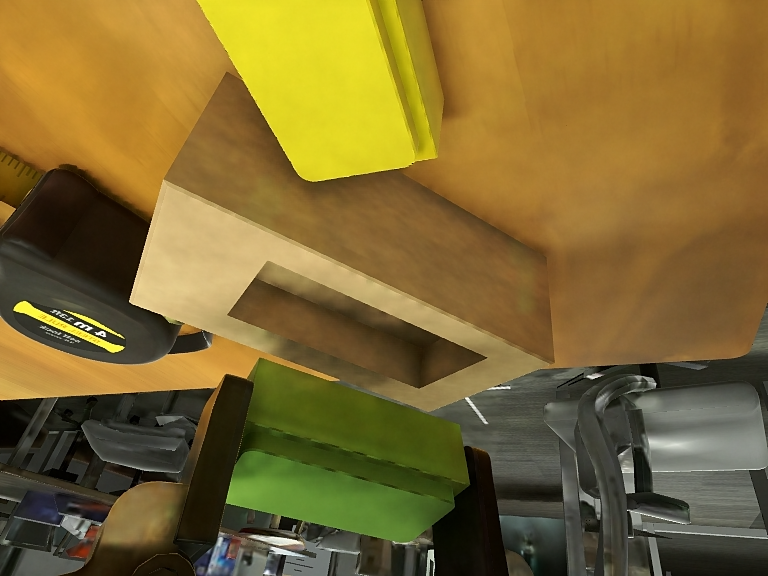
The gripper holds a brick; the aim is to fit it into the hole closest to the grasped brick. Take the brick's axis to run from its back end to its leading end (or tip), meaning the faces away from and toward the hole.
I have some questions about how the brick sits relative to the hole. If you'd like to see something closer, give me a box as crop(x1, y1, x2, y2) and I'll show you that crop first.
crop(70, 90, 520, 540)
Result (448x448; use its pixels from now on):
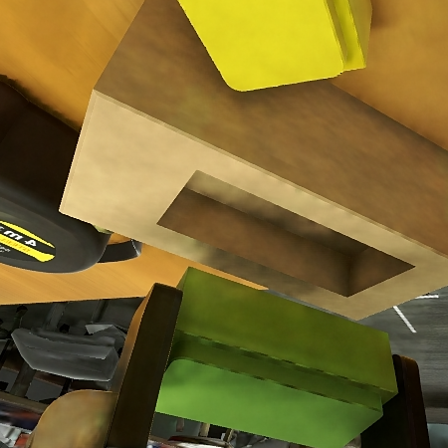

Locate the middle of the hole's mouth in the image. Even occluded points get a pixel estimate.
(286, 245)

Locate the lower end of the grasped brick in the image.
(270, 331)

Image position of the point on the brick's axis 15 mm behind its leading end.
(268, 378)

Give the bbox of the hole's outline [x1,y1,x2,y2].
[156, 168, 416, 297]

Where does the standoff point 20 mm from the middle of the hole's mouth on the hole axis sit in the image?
(272, 315)

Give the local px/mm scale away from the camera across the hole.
1.7

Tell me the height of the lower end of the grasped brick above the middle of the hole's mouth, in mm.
16.2 mm

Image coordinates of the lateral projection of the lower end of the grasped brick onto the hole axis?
(275, 300)

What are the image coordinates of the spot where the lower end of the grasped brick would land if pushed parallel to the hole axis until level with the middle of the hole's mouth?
(280, 282)

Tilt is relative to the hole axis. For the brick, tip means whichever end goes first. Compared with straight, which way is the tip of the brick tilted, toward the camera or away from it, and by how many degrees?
Away from the camera, 18°

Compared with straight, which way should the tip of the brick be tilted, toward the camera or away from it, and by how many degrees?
Toward the camera, 18°

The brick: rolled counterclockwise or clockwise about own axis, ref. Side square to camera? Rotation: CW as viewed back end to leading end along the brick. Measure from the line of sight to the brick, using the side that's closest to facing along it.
Clockwise

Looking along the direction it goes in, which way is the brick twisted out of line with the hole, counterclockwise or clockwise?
It's twisted 3° counterclockwise out of line.

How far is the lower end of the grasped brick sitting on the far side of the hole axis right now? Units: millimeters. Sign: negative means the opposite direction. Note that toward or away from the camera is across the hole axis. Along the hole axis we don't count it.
25.2

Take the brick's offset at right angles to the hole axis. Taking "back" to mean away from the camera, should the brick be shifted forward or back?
forward

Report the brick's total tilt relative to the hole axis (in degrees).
19°
